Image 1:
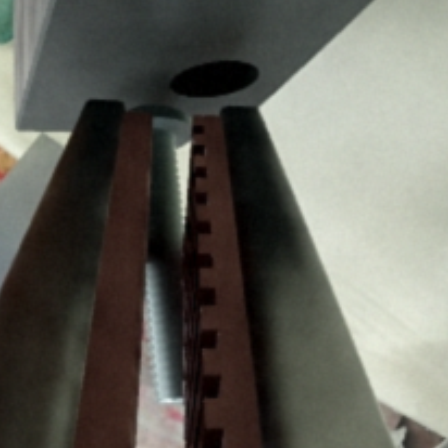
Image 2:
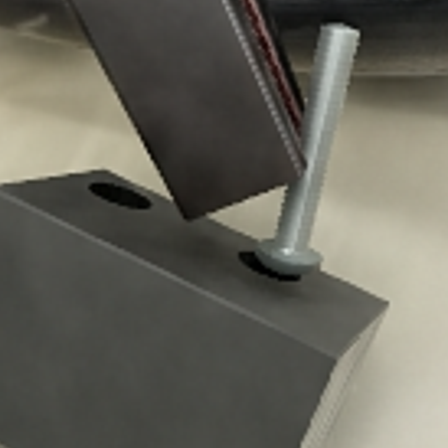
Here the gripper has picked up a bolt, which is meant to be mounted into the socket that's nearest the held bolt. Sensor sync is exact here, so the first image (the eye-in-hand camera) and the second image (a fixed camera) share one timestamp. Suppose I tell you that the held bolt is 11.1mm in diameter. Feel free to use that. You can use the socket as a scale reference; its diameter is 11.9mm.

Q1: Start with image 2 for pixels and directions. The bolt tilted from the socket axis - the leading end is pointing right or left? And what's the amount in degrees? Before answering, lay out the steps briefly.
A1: Leading end at [285, 270]
30 mm back along its center line: [328, 81]
If it were straight, that would be at [353, 89]
The difference has a component of 25.7 px left
At about 6.71 px/mm, that's 25.7 / 6.71 = 3.8 mm
Its back end leans asin(3.8 / 30) = 7° that way, so its leading end points right
So: Right, 7 degrees
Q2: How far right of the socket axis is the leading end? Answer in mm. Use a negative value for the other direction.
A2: +2.8
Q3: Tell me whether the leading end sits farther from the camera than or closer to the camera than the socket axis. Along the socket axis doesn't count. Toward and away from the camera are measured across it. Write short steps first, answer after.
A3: Image 2: leading end at [285, 270], socket at [269, 265]
Image 1: leading end at [149, 114], socket at [215, 80]
Let g be the gap along the axis, d the offset away from image 2's camera, and s the offset to the right in image 2
s ≈ 2.8 mm
In image 2 it looks 0.2 mm out along the axis: 0.95 g + 0.3 d = 0.2
In image 1 it looks -9.2 mm across the axis (right is positive): 0.99 d - 0.17 s = -9.2
Solving: g = 3.0 mm, d = -8.8 mm
So: Closer
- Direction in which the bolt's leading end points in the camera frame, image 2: [-0.21, 0.86, 0.46]
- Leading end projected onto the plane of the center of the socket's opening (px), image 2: [279, 286]
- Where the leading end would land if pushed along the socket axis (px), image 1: [147, 93]
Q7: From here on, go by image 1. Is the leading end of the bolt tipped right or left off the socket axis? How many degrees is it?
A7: 0 degrees
